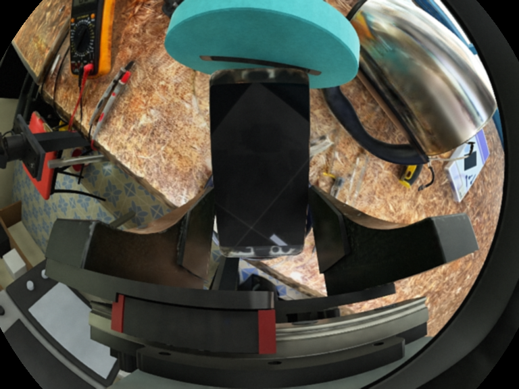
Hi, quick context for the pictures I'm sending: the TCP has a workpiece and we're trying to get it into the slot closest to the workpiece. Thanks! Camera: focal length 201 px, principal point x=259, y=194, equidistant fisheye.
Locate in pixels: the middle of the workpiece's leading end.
x=259, y=68

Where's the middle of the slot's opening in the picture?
x=260, y=62

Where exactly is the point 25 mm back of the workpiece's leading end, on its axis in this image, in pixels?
x=259, y=101

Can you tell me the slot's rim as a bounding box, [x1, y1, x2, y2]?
[210, 56, 310, 72]

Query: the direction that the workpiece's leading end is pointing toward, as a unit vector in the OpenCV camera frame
[-0.02, -0.96, -0.28]

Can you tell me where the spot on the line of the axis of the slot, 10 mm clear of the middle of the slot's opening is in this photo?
x=257, y=74

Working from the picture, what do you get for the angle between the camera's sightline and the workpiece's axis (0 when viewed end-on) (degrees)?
71 degrees

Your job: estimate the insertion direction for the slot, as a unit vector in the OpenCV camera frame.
[0.15, -0.95, -0.28]

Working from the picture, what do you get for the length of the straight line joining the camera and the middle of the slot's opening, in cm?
15.4 cm

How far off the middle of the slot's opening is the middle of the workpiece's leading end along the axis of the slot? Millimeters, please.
4.8 mm

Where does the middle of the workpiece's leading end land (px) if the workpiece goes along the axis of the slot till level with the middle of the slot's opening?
x=260, y=63

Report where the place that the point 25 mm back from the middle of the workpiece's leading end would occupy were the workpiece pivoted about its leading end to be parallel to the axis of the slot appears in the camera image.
x=253, y=100

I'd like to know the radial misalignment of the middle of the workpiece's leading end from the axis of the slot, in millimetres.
1.2 mm
